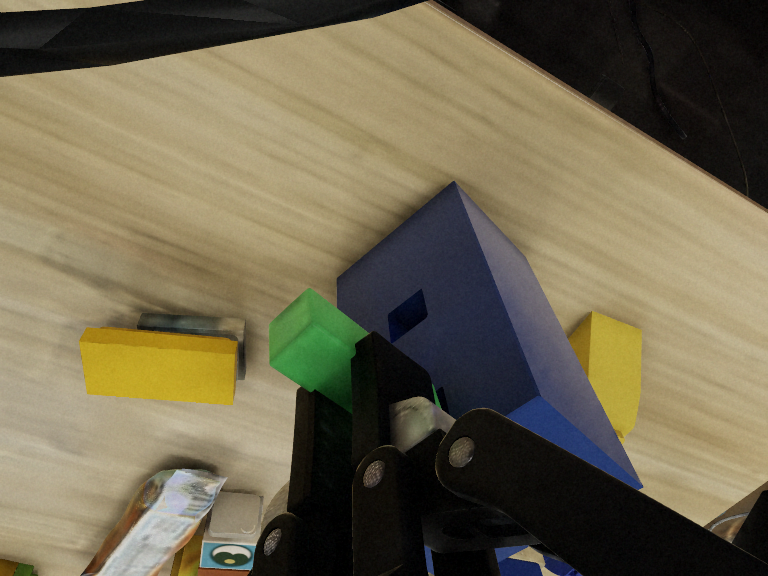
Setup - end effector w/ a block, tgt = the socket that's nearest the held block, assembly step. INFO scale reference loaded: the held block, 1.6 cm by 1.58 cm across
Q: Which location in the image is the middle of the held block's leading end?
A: [420, 419]
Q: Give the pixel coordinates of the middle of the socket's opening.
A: [424, 422]
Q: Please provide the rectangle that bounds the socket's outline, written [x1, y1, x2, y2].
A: [399, 385, 453, 461]
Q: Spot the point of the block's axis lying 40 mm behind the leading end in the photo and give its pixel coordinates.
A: [315, 344]
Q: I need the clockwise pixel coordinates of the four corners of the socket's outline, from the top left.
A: [399, 415], [443, 385], [453, 430], [405, 461]
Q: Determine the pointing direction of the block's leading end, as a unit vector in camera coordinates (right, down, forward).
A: [0.67, 0.57, 0.47]
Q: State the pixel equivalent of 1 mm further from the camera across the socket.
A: 2.3
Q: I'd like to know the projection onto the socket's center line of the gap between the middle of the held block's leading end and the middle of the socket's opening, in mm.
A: 2.2 mm
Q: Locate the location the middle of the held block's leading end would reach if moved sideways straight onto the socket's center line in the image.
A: [419, 418]
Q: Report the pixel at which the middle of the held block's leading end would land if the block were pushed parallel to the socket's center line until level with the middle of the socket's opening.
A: [425, 423]
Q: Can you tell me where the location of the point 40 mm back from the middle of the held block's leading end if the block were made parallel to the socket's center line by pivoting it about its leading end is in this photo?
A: [315, 343]
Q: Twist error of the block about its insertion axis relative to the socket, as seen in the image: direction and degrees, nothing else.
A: counterclockwise 5°
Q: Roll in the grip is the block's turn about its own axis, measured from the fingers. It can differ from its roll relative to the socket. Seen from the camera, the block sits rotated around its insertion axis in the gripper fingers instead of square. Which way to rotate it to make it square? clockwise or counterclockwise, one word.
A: clockwise
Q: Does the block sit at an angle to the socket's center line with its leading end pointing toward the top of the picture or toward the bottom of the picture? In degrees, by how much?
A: 0 degrees
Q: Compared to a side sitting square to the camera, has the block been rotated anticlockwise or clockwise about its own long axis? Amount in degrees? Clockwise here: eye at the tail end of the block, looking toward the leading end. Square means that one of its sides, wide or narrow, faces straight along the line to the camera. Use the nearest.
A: clockwise, 28 degrees
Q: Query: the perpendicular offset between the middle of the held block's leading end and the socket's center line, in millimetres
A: 0.4 mm
